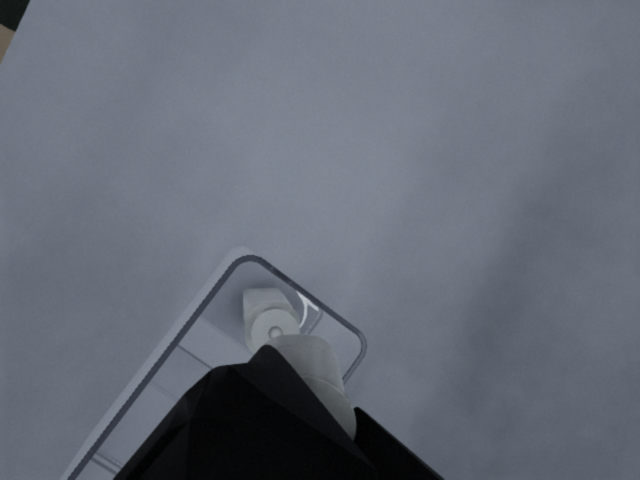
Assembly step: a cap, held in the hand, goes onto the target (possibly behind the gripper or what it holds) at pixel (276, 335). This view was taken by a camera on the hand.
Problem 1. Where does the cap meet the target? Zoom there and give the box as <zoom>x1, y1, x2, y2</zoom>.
<zoom>210, 290, 380, 460</zoom>
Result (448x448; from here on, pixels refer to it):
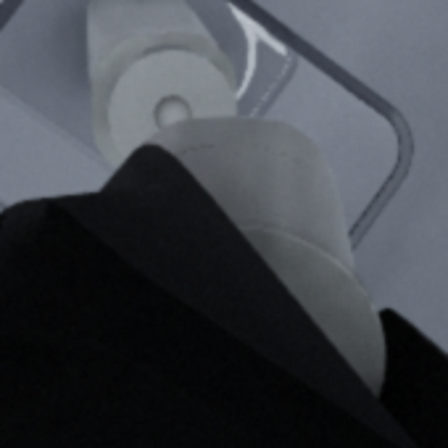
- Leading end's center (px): (227, 215)
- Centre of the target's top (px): (174, 118)
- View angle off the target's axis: 13°
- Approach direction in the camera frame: [-0.18, -0.02, 0.98]
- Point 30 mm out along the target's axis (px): (197, 168)
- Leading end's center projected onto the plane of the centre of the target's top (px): (175, 107)
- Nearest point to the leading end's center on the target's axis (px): (226, 230)

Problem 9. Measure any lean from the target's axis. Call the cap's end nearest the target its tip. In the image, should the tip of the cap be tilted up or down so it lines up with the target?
down

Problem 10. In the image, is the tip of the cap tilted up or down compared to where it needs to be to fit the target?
up

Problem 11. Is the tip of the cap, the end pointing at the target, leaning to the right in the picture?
Yes

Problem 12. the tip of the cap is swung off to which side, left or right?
right

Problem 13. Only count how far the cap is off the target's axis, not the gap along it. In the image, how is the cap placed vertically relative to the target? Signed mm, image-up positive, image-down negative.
+2 mm

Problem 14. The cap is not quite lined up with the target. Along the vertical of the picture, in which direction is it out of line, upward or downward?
Upward
